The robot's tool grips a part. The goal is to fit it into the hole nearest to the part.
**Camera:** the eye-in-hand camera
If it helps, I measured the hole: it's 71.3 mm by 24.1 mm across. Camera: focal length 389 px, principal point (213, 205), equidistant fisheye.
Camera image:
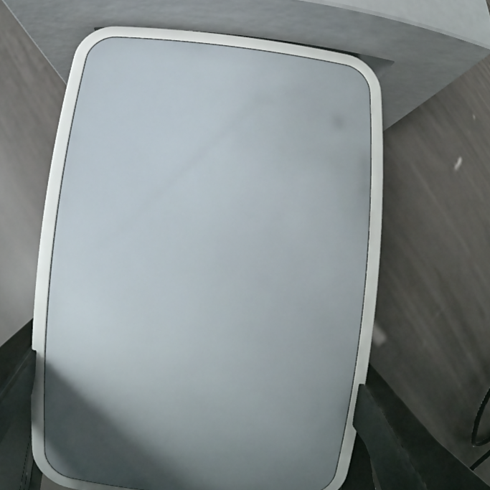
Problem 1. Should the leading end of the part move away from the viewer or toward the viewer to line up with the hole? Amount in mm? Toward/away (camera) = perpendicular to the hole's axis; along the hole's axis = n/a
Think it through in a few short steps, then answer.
Leading end at (229, 57), hole at (243, 61)
Gap along the axis ≈ 0.8 mm
Pushed straight in, it lands at (230, 54)
Its miss has a component of 5.1 px toward the viewer
Scale that way ≈ 1.92 px/mm
Offset = 5.1 / 1.92 = 2.7 mm
Answer: Away, 2.7 mm
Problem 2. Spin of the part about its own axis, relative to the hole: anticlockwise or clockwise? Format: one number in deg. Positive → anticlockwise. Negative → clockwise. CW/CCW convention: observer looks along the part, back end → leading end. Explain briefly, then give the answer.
Across its leading end, its midline runs from (105, 47) to (350, 76)
Matched to the hole, that would run from (106, 49) to (351, 75)
So it's rolled about 2° clockwise
Answer: -2
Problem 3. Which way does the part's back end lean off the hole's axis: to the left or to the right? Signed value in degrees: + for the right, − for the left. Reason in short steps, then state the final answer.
Leading end at (229, 57)
50 mm back along its center line: (209, 267)
If it were straight, that would be at (210, 267)
The difference has a component of 1.1 px to the left
At about 4.62 px/mm, that's 1.1 / 4.62 = 0.2 mm
Its back end leans asin(0.2 / 50) = 0° that way
Answer: 0
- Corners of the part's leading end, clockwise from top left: (96, 24), (366, 57), (336, 93), (113, 66)
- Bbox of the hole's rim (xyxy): [93, 27, 395, 98]
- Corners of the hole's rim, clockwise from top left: (93, 27), (395, 61), (359, 98), (114, 72)
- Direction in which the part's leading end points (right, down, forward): [0.10, -0.99, 0.13]
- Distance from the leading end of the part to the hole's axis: 4.3 mm
